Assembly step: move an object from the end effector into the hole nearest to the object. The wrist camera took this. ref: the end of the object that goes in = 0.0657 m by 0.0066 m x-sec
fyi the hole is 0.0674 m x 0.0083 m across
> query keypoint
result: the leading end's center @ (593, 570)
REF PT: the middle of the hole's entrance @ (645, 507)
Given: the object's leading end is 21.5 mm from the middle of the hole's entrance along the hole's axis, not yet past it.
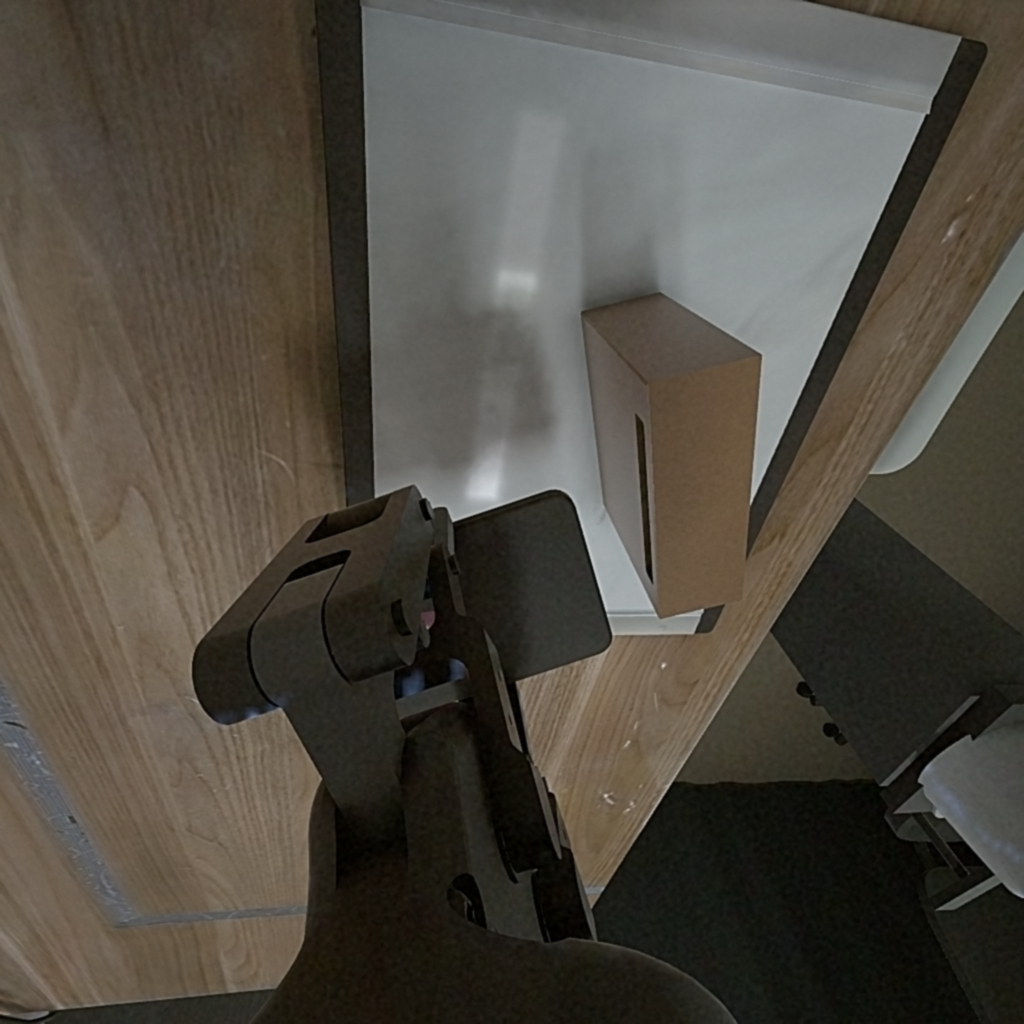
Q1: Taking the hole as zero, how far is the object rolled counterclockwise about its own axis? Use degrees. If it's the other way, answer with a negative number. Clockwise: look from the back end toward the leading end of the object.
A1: 12.1
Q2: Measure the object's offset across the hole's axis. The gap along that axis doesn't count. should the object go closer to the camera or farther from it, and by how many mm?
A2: closer to the camera, 5 mm
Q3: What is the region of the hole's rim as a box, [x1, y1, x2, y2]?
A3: [634, 411, 653, 586]
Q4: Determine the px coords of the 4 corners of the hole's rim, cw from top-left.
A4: (634, 411), (643, 423), (653, 586), (645, 571)
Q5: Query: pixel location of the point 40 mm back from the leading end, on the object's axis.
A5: (483, 607)
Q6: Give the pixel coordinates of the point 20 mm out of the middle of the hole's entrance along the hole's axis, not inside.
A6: (587, 521)
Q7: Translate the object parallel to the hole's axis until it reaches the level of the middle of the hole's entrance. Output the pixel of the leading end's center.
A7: (654, 555)
